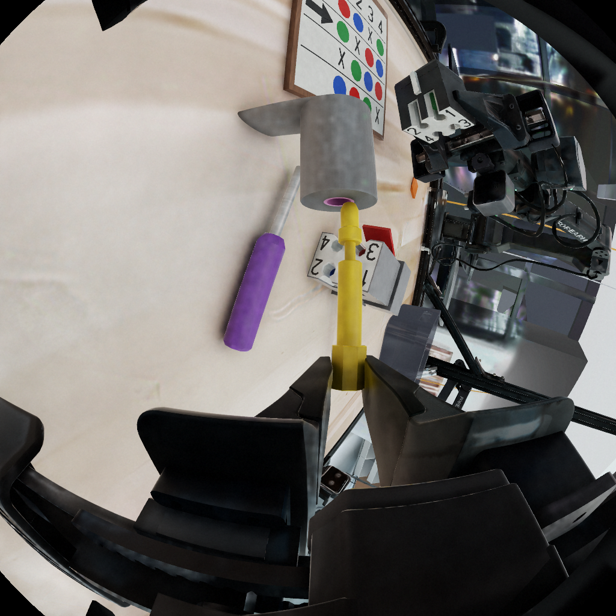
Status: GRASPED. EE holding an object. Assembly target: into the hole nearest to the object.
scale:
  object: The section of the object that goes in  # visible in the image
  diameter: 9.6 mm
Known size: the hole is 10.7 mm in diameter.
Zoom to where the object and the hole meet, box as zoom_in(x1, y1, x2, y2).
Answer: zoom_in(280, 160, 390, 270)
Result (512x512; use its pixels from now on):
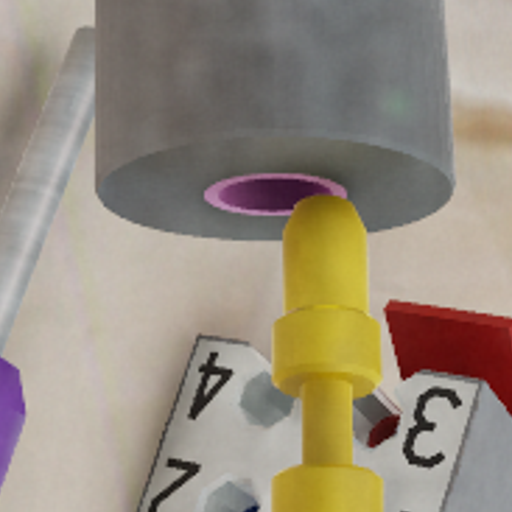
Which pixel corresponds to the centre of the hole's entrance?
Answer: (275, 195)
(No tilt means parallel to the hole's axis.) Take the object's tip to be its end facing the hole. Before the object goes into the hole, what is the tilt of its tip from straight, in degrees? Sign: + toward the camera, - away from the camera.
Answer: -9°
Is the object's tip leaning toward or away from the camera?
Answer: It's leaning away from the camera.
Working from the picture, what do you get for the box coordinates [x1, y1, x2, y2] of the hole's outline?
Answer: [218, 177, 332, 211]
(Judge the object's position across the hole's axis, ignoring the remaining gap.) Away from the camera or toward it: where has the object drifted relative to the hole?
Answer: Toward it
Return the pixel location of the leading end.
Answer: (324, 205)
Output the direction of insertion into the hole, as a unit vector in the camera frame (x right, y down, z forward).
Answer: [0.00, -1.00, -0.07]
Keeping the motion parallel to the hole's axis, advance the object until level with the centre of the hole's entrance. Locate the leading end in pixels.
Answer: (323, 183)
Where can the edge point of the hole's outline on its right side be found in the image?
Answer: (333, 194)
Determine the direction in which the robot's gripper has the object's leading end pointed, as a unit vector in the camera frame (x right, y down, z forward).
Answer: [0.03, -1.00, 0.08]
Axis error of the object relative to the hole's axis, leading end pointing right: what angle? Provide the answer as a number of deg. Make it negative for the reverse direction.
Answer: 1
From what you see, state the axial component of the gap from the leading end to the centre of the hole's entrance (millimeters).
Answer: 2.1
